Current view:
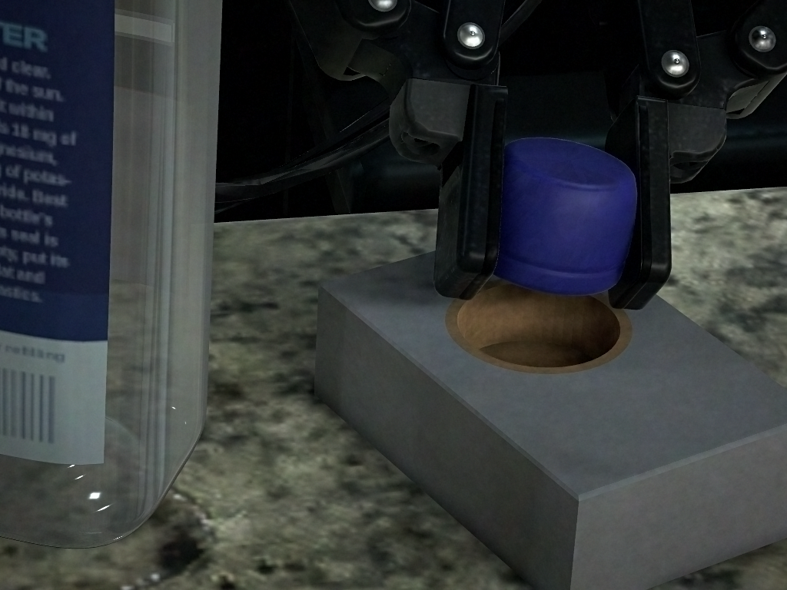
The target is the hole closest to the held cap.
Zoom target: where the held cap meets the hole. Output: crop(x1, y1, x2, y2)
crop(370, 120, 740, 490)
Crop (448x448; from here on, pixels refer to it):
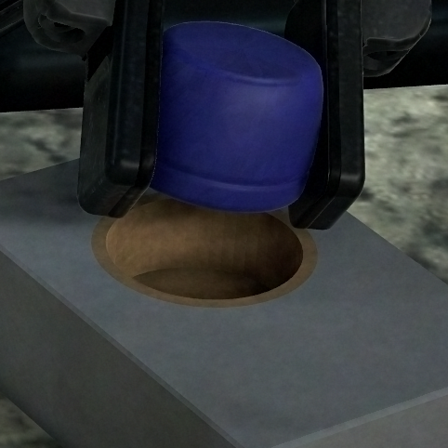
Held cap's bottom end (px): (211, 178)
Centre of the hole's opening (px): (204, 247)
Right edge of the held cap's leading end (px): (300, 196)
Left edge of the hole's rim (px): (105, 238)
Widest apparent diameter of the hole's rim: 198 px
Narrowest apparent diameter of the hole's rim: 101 px
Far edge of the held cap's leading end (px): (212, 143)
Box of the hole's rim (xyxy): [105, 197, 303, 299]
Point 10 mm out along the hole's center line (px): (209, 195)
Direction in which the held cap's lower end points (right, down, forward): [-0.18, 0.90, 0.40]
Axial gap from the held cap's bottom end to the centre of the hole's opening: 13 mm
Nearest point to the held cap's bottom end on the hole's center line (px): (210, 178)

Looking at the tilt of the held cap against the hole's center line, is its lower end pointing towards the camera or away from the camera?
Towards

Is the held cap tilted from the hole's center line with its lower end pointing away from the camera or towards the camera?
Towards

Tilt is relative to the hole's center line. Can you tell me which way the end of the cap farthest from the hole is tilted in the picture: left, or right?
Right

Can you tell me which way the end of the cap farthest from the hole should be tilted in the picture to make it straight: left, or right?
Left
